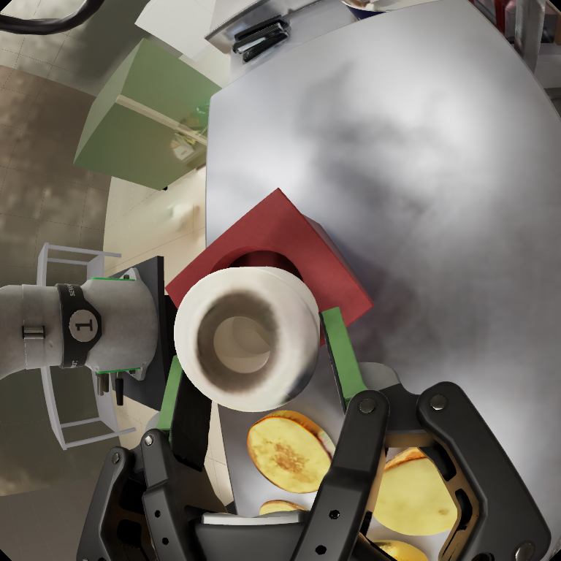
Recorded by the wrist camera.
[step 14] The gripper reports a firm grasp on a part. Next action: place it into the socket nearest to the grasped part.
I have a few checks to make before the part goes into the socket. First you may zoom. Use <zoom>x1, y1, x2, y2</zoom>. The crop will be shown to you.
<zoom>160, 200, 380, 420</zoom>
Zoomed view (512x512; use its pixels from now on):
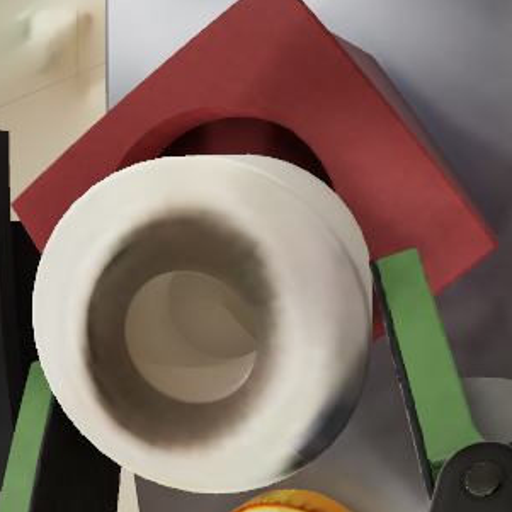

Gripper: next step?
Swing the part's back end 5° toward the top of the picture, pivoting on its leading end. Move the part 12.7 mm toward the top of the picture and 4.6 mm to the far side. Then slide it straight in.
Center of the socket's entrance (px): [214, 233]
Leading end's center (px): [245, 280]
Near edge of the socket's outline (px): [335, 191]
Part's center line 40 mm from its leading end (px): [199, 327]
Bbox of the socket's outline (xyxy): [101, 106, 342, 357]
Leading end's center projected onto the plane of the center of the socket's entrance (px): [249, 278]
